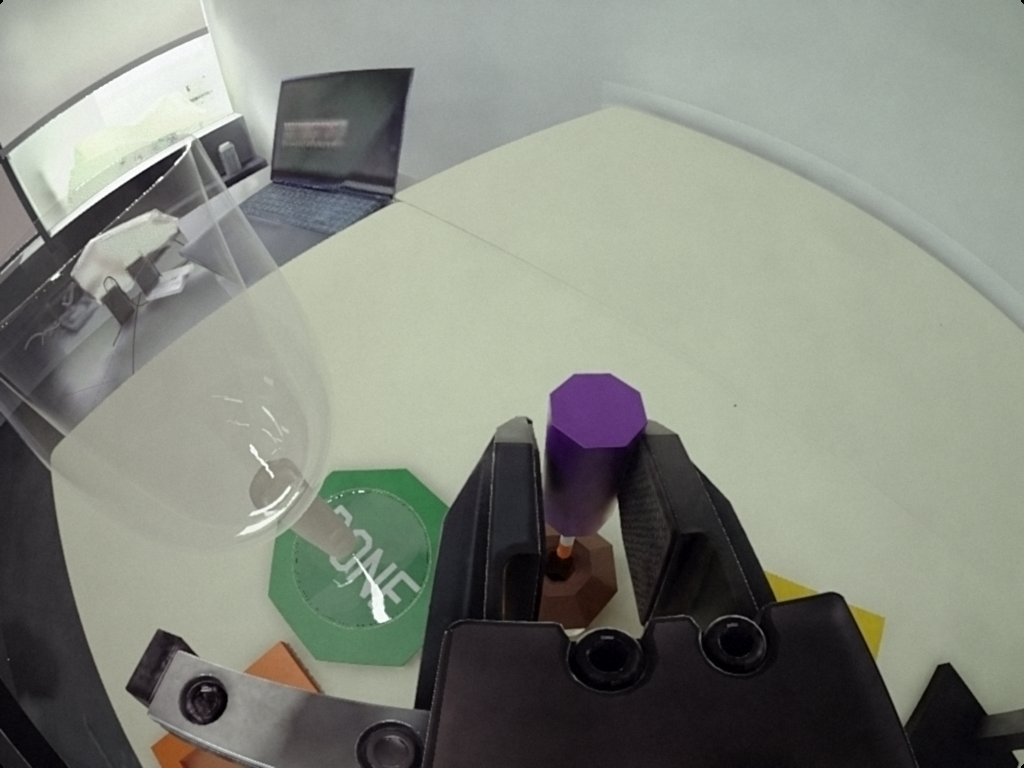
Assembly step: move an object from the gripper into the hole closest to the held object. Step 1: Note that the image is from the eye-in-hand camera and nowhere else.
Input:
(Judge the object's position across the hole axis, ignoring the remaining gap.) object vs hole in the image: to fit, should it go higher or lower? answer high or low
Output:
low

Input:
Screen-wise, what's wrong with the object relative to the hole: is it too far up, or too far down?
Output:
It's too far up on the screen.

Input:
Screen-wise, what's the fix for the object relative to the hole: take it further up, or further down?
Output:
Take it further down on the screen.

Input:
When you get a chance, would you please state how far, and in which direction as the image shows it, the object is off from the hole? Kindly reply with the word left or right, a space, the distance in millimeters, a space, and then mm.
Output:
right 1 mm

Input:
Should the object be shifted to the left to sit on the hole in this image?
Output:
Yes

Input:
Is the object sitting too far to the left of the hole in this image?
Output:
No

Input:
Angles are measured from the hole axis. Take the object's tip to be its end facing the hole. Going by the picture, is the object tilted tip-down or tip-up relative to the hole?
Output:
tip-down
